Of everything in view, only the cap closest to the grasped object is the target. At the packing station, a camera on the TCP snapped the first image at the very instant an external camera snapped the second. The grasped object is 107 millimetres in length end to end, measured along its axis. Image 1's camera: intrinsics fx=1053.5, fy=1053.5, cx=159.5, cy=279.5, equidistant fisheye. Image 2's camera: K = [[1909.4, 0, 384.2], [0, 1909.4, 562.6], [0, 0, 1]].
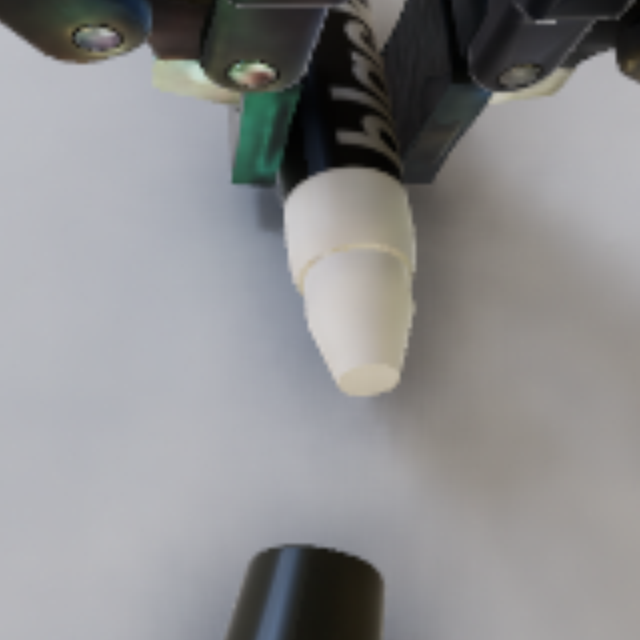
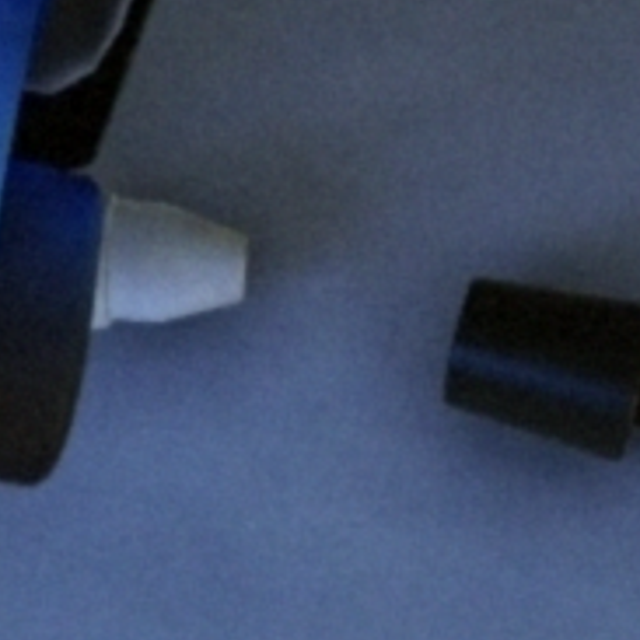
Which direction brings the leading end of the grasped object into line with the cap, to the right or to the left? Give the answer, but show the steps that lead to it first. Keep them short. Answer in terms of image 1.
Leading end at (368, 380), cap at (316, 575)
Gap along the axis ≈ 28.0 mm
Pushed straight in, it lands at (339, 578)
Its miss has a component of 23.0 px to the right
Scale that way ≈ 8.67 px/mm
Offset = 23.0 / 8.67 = 2.7 mm
So: Left

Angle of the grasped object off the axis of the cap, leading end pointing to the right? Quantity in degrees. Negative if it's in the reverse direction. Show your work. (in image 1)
Leading end at (368, 380)
50 mm back along its center line: (330, 103)
If it were straight, that would be at (398, 123)
The difference has a component of 69.6 px to the left
At about 6.29 px/mm, that's 69.6 / 6.29 = 11.1 mm
Its tail end leans asin(11.1 / 50) = 13° that way, so its leading end points to the right
So: +13

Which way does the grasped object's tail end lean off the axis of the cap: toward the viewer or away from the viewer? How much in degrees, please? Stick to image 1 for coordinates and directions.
Toward, 4°

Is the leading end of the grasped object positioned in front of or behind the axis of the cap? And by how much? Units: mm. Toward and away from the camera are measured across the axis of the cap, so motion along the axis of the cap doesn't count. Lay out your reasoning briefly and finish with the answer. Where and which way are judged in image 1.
Image 1: leading end at (368, 380), cap at (316, 575)
Image 2: leading end at (244, 268), cap at (459, 341)
Let g be the gap along the axis, d the offset away from image 1's camera, and s the offset to the right in image 1
s ≈ 2.7 mm
In image 1 it looks 25.7 mm out along the axis: 0.91 g - 0.41 d = 25.7
In image 2 it looks -2.5 mm across the axis (down is positive): 0.41 d - 0.91 s = -2.5
Solving: g = 28.2 mm, d = -0.1 mm
So: In front, 0.1 mm

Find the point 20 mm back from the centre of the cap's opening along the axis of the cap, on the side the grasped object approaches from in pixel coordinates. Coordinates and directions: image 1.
(340, 430)

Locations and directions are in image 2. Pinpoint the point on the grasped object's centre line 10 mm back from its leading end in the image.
(162, 263)

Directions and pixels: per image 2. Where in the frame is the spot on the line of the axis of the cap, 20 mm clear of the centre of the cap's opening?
(300, 303)

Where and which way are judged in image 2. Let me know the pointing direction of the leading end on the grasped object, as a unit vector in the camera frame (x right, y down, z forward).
[1.00, 0.06, 0.04]

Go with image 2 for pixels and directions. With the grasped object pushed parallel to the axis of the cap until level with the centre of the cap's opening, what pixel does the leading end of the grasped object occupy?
(464, 320)

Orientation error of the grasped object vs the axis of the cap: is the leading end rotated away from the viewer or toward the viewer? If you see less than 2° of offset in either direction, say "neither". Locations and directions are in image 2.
Away

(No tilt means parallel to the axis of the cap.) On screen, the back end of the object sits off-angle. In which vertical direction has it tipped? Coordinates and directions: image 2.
Down

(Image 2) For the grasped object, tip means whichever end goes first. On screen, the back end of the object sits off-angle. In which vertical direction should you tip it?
Up
